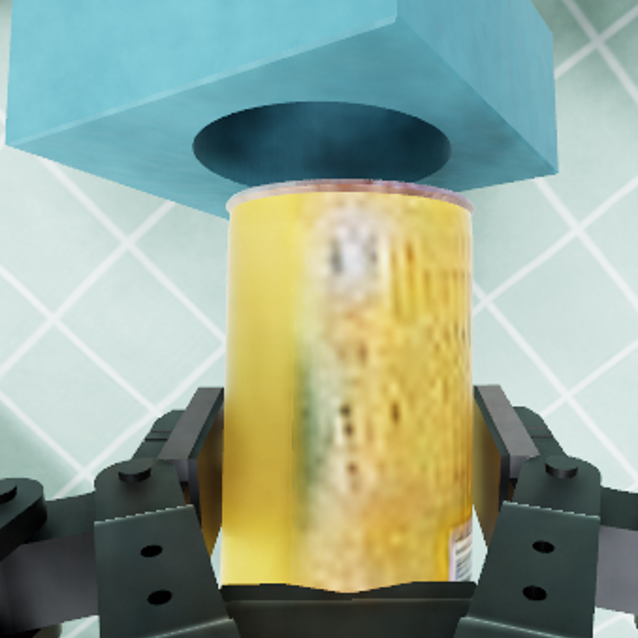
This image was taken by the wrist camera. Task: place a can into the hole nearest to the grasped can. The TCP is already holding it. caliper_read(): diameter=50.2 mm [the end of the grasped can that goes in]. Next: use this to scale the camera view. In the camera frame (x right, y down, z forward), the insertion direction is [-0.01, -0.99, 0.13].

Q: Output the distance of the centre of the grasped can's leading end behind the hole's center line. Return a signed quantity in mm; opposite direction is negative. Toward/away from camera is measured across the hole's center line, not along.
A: 1.3
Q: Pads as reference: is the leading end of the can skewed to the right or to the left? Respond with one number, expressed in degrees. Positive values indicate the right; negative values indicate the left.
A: 1
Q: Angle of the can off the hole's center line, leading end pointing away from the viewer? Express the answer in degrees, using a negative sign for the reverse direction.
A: -6
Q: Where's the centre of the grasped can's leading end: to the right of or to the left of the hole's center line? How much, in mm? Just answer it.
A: right, 5.6 mm
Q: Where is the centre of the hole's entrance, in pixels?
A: [323, 156]
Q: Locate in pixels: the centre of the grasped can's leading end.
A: [351, 206]
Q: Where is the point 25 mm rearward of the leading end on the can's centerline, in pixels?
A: [349, 328]
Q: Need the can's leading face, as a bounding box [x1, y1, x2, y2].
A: [226, 178, 474, 227]
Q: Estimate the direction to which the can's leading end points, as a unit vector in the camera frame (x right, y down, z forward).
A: [0.01, -1.00, 0.03]
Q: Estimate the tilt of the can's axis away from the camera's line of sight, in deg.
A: 79°
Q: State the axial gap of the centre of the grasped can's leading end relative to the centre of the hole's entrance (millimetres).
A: 10.2 mm
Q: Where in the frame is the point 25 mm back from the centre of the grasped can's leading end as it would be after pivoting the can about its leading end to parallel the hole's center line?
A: [352, 327]
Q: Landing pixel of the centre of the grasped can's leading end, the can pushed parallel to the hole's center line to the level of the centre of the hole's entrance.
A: [350, 158]
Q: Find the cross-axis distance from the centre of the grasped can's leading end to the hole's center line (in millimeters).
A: 5.8 mm
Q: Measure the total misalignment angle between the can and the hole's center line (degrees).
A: 6°
